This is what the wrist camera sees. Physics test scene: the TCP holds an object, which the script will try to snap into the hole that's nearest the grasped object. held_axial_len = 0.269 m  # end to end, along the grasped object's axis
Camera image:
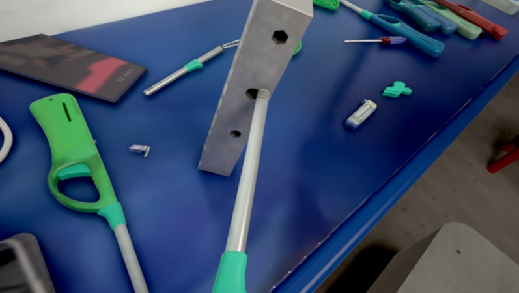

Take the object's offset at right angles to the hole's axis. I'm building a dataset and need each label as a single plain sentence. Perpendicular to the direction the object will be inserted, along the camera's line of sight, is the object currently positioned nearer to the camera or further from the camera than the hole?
It is positioned nearer to the camera.
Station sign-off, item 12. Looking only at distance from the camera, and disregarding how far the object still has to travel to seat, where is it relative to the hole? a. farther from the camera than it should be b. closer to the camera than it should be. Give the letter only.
b
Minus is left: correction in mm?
-6.7 mm
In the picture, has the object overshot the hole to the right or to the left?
It has overshot to the right.
